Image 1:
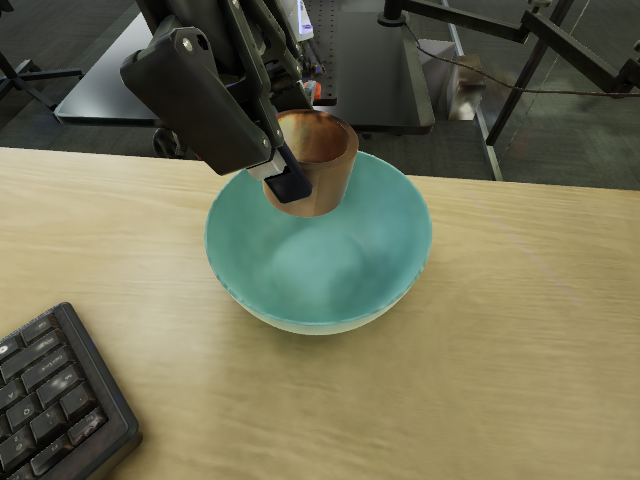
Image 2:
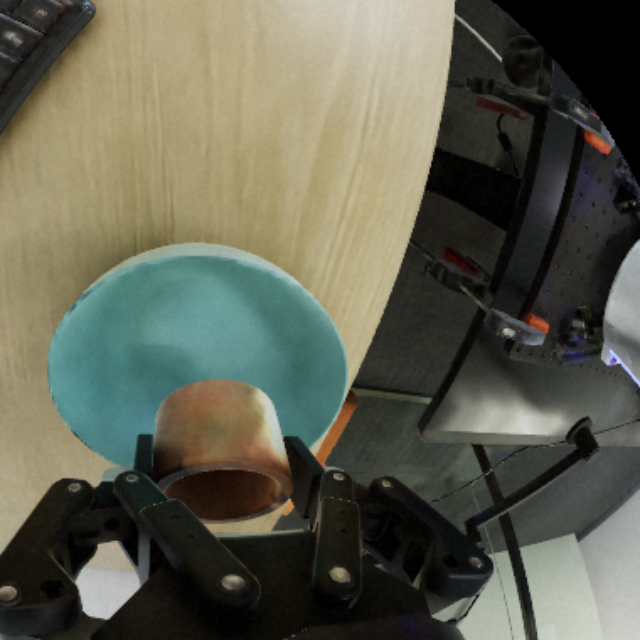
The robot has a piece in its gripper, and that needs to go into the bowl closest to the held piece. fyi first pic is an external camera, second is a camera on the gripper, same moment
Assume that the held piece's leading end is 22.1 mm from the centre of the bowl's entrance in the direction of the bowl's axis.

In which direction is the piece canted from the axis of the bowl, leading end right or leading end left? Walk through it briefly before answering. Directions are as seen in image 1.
Leading end at (304, 188)
30 mm back along its center line: (307, 155)
If it were straight, that would be at (302, 156)
The difference has a component of 4.7 px right
At about 1.54 px/mm, that's 4.7 / 1.54 = 3.1 mm
Its back end leans asin(3.1 / 30) = 6° that way, so its leading end points left
=> Left
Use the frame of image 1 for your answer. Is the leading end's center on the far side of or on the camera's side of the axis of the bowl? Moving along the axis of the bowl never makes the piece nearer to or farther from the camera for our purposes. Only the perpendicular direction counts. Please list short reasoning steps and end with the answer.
Image 1: leading end at (304, 188), bowl at (319, 218)
Image 2: leading end at (215, 417), bowl at (197, 401)
Let g be the gap along the axis, d the offset away from image 1's camera, and s the offset to the right in image 1
s ≈ -10.5 mm
In image 1 it looks 21.0 mm out along the axis: 0.64 g + 0.77 d + 0.02 s = 21.0
In image 2 it looks 8.9 mm across the axis (right is positive): 1.0 d + 0.03 s = 8.9
Solving: g = 22.1 mm, d = 9.2 mm
=> Far side
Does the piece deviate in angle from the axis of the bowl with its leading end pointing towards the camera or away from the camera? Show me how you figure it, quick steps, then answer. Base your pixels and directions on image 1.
Leading end at (304, 188)
30 mm back along its center line: (307, 155)
If it were straight, that would be at (302, 156)
The difference has a component of 1.0 px away from the camera
At about 1.02 px/mm, that's 1.0 / 1.02 = 1.0 mm
Its back end leans asin(1.0 / 30) = 2° that way, so its leading end points towards the camera
=> Towards
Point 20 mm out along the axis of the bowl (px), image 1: (319, 199)
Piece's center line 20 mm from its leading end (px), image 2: (217, 451)
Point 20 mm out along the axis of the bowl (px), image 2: (197, 428)
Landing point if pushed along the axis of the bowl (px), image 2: (214, 386)
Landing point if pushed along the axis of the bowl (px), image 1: (305, 209)
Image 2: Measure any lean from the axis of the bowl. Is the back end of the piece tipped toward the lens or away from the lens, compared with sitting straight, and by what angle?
Away from the lens, 6°
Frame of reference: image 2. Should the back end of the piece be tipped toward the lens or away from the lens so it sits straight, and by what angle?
Toward the lens, 6°
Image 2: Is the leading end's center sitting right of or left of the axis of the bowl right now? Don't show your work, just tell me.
Right
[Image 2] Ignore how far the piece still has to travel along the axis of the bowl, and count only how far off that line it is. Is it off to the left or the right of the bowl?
right
